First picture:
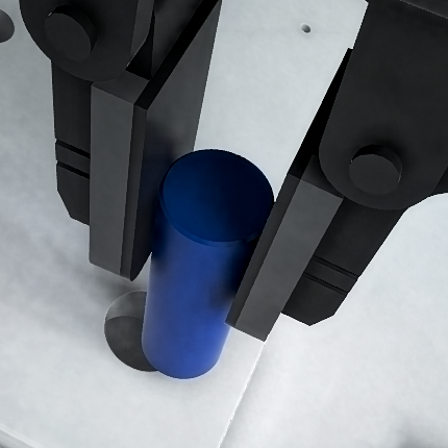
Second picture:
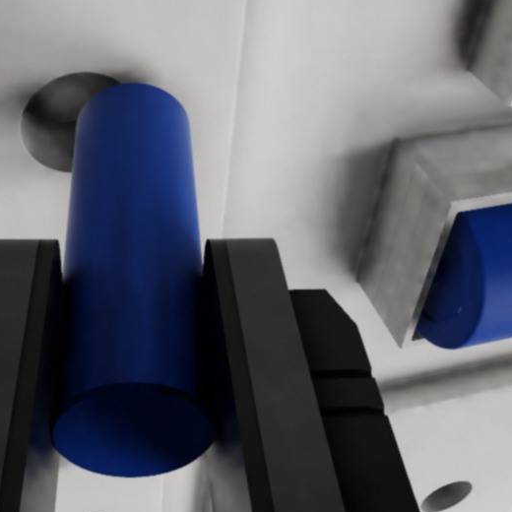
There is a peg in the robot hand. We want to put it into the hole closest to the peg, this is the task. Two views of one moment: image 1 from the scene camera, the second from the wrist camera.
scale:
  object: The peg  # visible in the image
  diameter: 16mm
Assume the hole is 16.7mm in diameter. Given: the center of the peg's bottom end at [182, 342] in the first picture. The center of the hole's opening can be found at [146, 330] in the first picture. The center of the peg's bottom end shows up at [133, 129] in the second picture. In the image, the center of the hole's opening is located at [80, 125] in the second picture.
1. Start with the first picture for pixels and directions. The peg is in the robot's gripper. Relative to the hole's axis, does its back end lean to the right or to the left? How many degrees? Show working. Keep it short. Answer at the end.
Leading end at [182, 342]
30 mm back along its center line: [200, 265]
If it were straight, that would be at [240, 280]
The difference has a component of 38.9 px to the left
At about 5.87 px/mm, that's 38.9 / 5.87 = 6.6 mm
Its back end leans asin(6.6 / 30) = 13° that way, so its leading end points to the right
Answer: Left, 13 deg

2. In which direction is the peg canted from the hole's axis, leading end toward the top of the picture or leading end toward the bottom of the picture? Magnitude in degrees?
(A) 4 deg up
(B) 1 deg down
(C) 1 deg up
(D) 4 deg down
D

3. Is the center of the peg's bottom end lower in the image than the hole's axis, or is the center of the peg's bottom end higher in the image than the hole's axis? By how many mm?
Lower, 2.6 mm

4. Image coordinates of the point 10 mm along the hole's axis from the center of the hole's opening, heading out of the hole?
[161, 312]

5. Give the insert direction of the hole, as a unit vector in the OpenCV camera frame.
[-0.36, 0.29, 0.89]

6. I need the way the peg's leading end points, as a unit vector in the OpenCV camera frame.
[-0.15, 0.37, 0.92]

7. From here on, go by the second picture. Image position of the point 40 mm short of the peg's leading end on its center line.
[133, 359]

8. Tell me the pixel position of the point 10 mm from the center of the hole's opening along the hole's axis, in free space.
[93, 166]

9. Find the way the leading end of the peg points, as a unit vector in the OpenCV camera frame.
[-0.03, -0.67, 0.74]

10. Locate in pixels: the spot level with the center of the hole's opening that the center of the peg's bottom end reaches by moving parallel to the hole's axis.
[128, 117]

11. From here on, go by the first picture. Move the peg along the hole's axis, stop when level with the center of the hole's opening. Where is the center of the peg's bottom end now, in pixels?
[177, 347]
